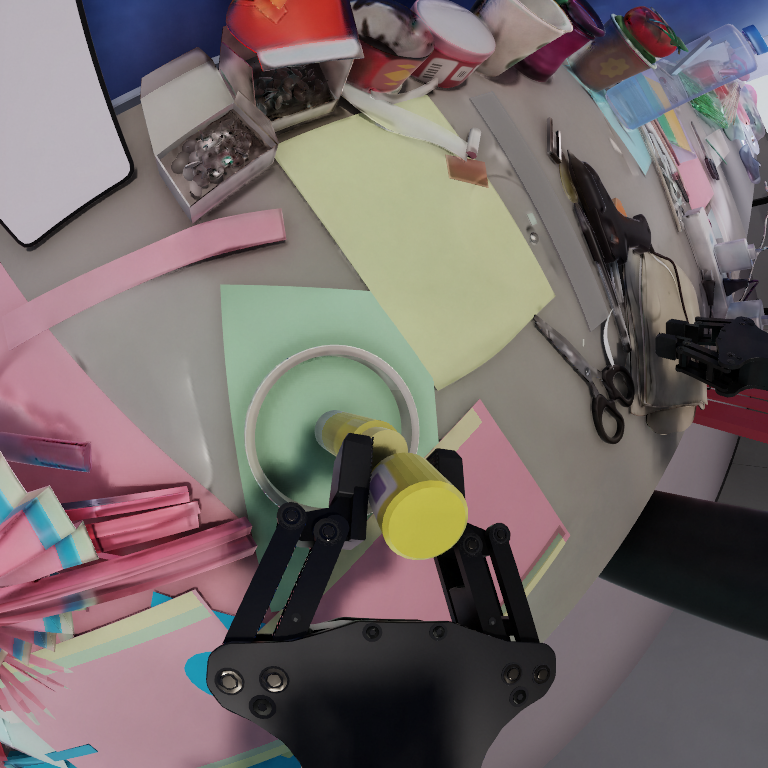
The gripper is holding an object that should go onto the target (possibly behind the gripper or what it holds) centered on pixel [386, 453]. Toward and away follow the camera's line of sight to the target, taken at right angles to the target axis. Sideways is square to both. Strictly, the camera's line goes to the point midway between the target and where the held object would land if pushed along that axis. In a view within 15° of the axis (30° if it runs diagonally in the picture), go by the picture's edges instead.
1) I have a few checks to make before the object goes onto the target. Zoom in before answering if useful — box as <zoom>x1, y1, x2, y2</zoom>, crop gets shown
<zoom>300, 390, 490, 580</zoom>
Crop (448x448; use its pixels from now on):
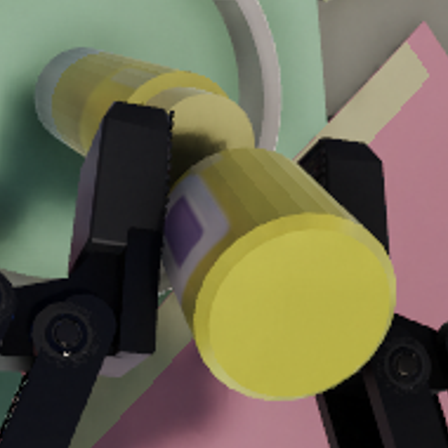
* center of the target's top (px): (204, 149)
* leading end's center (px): (241, 229)
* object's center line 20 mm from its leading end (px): (290, 299)
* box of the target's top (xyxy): [151, 93, 254, 203]
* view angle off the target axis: 25.8°
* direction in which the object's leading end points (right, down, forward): [-0.20, -0.10, 0.97]
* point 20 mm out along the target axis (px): (268, 176)
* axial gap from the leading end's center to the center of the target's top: 22 mm
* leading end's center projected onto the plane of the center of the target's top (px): (173, 190)
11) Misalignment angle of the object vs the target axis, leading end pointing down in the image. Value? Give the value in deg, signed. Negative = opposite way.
-10.5
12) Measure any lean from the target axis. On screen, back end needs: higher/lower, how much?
Higher, 10.5°
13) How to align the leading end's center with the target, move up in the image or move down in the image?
up
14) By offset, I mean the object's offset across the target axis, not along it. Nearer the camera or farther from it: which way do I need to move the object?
Farther from it.
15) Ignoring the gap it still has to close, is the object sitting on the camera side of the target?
Yes
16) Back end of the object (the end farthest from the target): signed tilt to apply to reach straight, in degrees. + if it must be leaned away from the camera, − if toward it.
7.5°
